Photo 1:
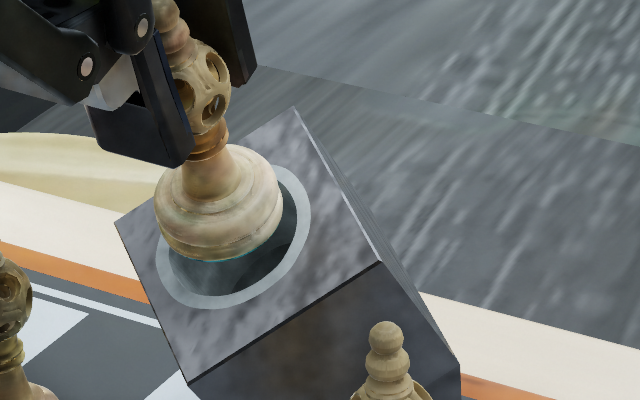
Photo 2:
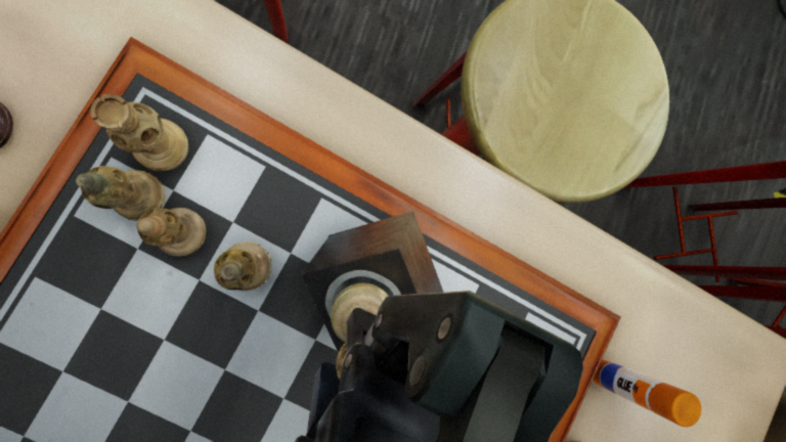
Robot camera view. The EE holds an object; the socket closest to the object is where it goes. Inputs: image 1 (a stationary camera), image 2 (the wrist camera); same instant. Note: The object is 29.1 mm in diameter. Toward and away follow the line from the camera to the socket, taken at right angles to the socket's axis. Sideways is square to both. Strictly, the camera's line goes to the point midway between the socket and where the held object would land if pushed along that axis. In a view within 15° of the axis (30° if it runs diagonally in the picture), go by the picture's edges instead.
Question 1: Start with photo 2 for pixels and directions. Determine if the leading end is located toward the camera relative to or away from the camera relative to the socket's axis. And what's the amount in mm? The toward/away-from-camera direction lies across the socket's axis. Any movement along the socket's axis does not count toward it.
toward, 1.5 mm
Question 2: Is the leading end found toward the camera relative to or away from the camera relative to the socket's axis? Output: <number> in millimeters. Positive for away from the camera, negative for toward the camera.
-1.5
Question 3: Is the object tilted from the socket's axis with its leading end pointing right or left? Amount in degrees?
left, 11.4°
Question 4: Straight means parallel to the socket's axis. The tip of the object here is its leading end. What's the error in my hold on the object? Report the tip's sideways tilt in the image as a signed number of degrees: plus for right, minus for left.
-11.4°
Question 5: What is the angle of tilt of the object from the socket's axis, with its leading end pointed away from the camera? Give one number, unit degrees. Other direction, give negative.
10.7
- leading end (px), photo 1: [222, 216]
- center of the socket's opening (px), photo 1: [232, 234]
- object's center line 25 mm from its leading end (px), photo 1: [200, 143]
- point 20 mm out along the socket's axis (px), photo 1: [193, 188]
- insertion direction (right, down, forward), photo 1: [0.41, 0.53, 0.74]
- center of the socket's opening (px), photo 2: [364, 306]
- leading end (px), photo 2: [362, 309]
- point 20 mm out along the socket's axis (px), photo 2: [354, 330]
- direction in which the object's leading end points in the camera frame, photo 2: [-0.08, -0.28, 0.96]
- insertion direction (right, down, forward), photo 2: [0.18, -0.37, 0.91]
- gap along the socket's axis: 5.4 mm
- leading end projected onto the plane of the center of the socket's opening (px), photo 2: [365, 303]
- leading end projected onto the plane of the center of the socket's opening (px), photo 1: [233, 228]
